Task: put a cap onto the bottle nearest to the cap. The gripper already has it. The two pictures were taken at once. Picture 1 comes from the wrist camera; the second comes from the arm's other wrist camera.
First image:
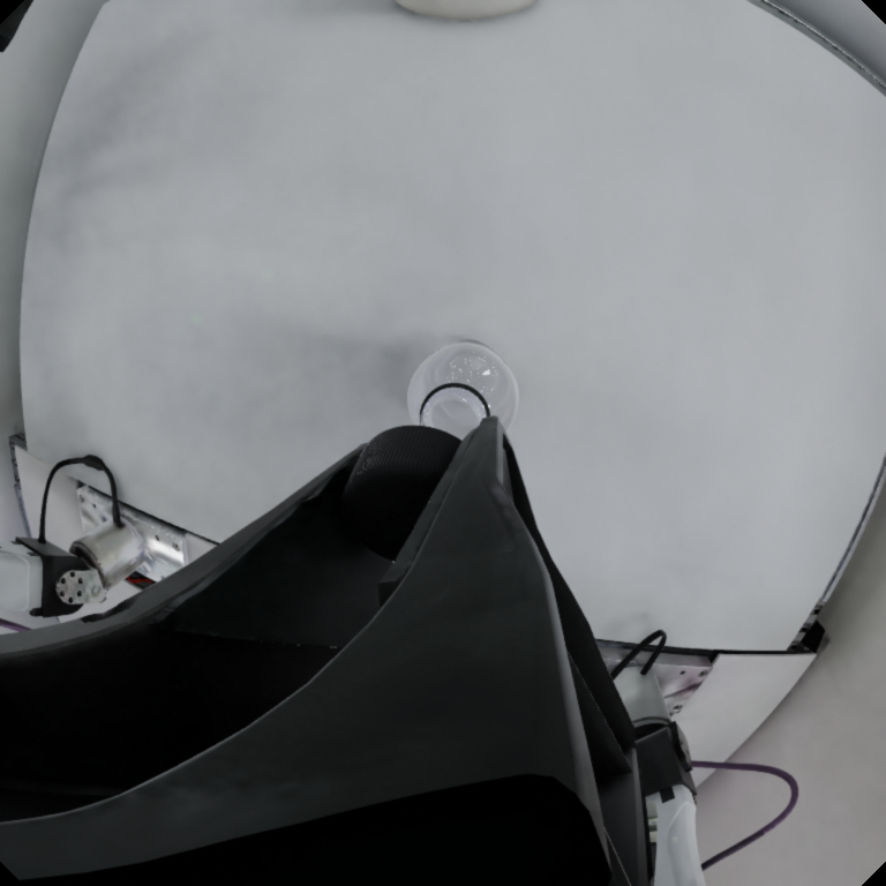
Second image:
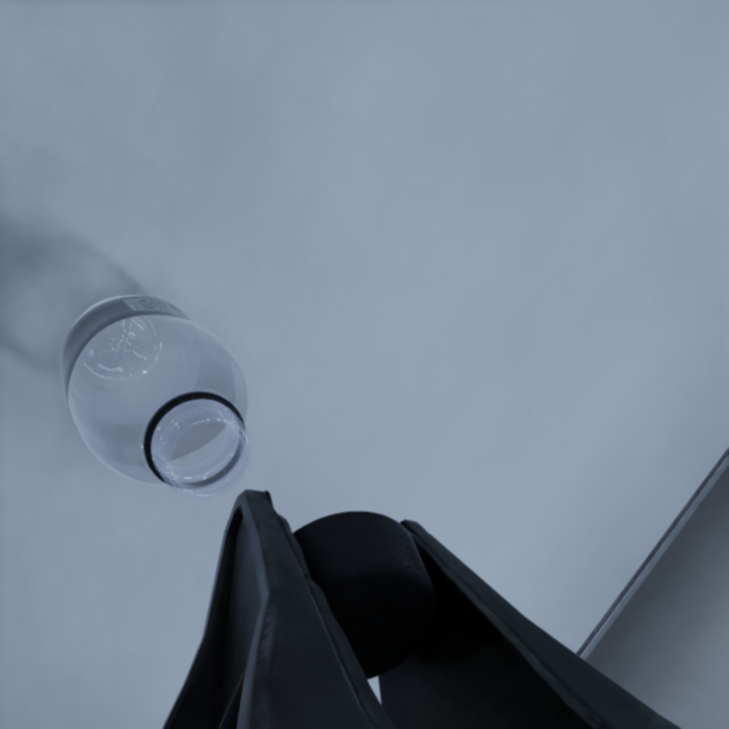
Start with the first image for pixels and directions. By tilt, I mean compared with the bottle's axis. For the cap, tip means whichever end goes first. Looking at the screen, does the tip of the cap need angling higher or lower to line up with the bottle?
Lower
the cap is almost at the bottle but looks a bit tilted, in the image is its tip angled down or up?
its tip is angled up.
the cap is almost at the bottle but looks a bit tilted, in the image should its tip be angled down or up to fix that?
its tip should be angled down.
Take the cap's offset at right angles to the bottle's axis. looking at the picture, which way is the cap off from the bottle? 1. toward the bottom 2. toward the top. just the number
2
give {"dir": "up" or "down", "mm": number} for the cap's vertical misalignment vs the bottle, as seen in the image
{"dir": "up", "mm": 6}
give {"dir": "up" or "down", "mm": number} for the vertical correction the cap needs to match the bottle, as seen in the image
{"dir": "down", "mm": 6}
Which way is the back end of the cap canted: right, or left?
It's canted left.
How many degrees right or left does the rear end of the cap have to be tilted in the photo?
3° right.
